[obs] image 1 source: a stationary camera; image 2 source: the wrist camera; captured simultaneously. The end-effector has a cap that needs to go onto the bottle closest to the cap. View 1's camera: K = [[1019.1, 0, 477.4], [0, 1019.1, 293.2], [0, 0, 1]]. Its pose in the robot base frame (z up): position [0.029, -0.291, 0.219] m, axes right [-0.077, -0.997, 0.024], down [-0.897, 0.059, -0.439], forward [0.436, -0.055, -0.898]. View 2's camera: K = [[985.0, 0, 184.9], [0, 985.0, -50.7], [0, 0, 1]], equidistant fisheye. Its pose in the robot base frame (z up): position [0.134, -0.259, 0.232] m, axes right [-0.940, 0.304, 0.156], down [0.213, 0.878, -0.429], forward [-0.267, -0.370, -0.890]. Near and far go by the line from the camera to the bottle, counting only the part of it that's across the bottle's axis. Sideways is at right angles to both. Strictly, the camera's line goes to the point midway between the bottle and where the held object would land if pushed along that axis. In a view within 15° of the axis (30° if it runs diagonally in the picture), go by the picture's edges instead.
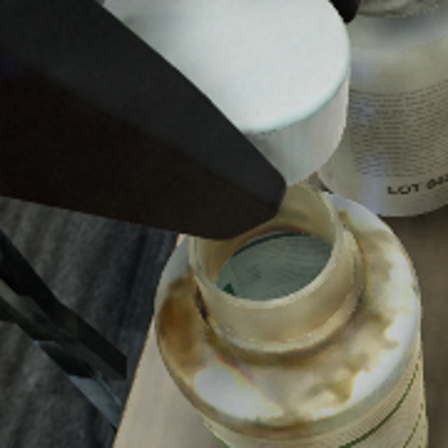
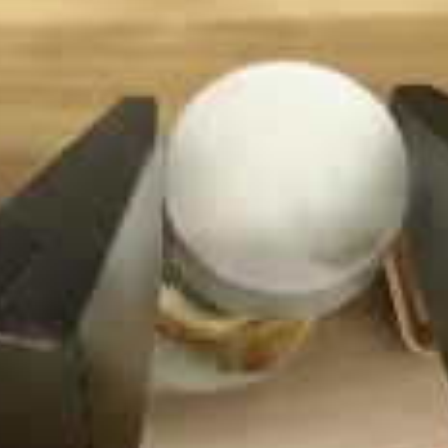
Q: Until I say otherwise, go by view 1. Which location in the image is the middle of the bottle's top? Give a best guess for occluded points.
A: (265, 237)
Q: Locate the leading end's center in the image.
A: (225, 105)
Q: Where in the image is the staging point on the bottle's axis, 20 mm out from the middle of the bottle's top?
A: (238, 157)
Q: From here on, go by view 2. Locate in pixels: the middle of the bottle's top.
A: (228, 247)
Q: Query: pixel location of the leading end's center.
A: (279, 205)
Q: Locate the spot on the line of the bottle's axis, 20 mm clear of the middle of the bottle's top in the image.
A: (260, 223)
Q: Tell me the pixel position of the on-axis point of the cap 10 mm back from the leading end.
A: (285, 173)
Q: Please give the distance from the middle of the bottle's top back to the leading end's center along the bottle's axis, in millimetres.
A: 30.4 mm
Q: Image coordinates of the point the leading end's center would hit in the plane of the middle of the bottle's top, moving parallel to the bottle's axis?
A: (226, 245)
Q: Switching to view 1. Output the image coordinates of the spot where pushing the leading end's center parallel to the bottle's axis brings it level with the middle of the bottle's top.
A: (268, 236)
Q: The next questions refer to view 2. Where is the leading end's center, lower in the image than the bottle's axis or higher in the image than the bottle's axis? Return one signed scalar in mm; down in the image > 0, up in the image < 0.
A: -0.3
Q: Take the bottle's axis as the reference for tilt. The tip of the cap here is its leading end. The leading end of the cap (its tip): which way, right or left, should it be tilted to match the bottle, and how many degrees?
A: Left, 9.8°
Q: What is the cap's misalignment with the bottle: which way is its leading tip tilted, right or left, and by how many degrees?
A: Right, 9.8 degrees
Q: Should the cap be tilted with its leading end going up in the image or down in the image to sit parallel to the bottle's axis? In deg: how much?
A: up, 8.6°
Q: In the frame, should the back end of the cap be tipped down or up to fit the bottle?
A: down
